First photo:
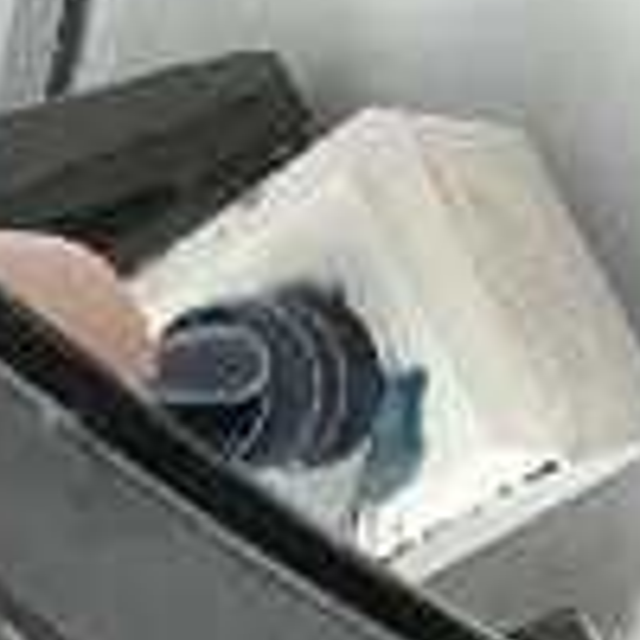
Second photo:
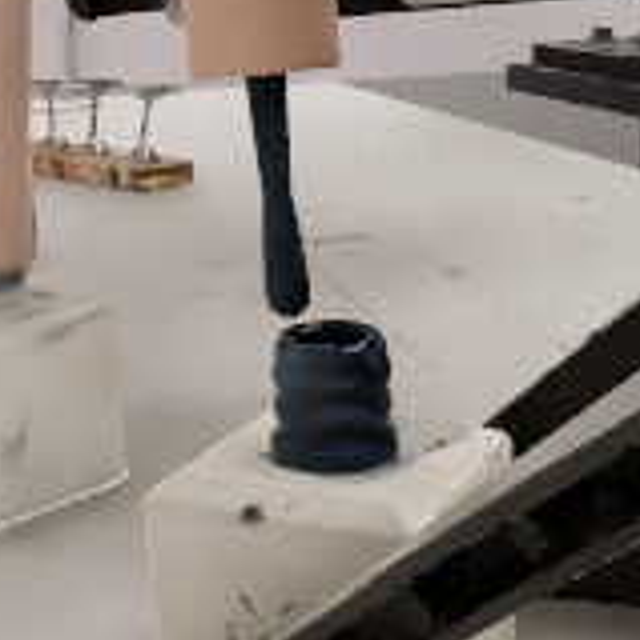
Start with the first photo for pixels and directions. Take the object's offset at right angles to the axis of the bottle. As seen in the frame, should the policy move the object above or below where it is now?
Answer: Below
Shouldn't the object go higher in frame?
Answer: No
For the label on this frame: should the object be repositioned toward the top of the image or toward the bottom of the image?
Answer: Bottom
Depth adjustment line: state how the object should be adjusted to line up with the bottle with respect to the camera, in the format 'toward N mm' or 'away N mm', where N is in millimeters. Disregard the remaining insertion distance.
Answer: away 4 mm
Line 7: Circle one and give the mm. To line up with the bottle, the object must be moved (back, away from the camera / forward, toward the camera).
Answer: Back, away from the camera, 4 mm
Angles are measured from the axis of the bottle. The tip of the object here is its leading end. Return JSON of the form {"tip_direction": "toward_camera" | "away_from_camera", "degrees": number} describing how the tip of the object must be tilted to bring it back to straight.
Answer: {"tip_direction": "toward_camera", "degrees": 6.4}
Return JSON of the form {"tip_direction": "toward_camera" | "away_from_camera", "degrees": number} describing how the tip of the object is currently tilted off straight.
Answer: {"tip_direction": "away_from_camera", "degrees": 6.4}
